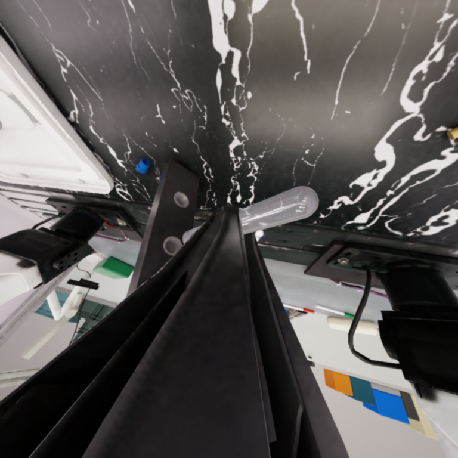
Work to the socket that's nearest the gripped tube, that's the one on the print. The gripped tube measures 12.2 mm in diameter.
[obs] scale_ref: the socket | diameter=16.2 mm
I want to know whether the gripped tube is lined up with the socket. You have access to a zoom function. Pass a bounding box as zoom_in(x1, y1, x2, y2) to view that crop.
zoom_in(100, 200, 200, 300)
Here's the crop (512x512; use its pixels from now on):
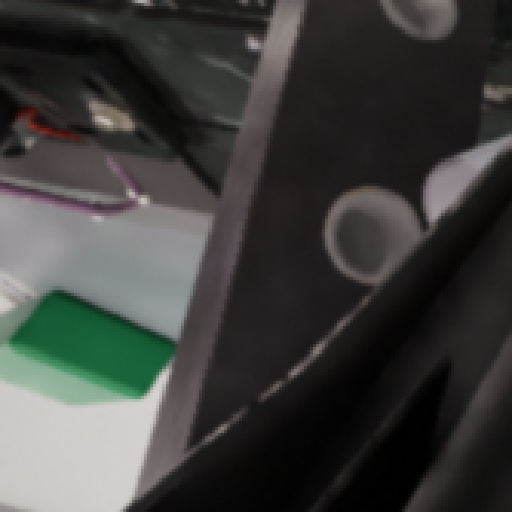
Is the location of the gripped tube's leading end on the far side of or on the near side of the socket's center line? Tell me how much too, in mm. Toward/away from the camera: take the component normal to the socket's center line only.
12.3 mm to the near side
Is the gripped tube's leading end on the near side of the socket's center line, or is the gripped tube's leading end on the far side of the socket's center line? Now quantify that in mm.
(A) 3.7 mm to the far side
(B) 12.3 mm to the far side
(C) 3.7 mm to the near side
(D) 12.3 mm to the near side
D
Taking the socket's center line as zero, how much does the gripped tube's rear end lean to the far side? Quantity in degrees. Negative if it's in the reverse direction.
0
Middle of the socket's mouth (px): [375, 234]
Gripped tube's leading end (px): [464, 201]
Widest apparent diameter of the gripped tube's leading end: 90 px
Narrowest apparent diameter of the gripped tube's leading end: 77 px
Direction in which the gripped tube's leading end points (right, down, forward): [-0.74, 0.23, 0.63]
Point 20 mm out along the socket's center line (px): [429, 210]
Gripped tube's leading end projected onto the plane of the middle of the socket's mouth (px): [317, 267]
